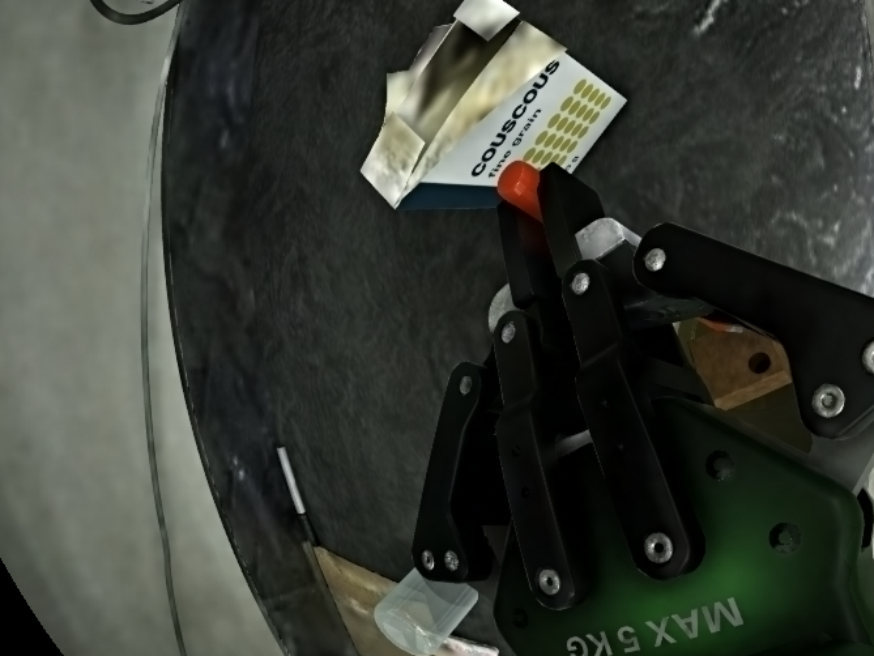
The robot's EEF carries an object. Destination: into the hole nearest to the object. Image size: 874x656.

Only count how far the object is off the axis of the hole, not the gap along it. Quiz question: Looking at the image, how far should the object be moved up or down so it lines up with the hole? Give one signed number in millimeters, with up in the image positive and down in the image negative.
-5.7 mm
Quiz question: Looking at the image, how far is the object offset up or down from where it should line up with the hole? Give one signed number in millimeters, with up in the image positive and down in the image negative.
+5.7 mm
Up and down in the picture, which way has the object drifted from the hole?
Up
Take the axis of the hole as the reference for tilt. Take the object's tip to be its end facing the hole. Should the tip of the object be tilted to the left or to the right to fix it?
The tip should be tilted to the left.
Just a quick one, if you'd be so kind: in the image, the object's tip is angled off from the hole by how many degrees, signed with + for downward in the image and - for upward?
-6°
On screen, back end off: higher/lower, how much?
Lower, 6°
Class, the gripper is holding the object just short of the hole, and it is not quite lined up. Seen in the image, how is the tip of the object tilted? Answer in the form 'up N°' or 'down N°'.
up 6°
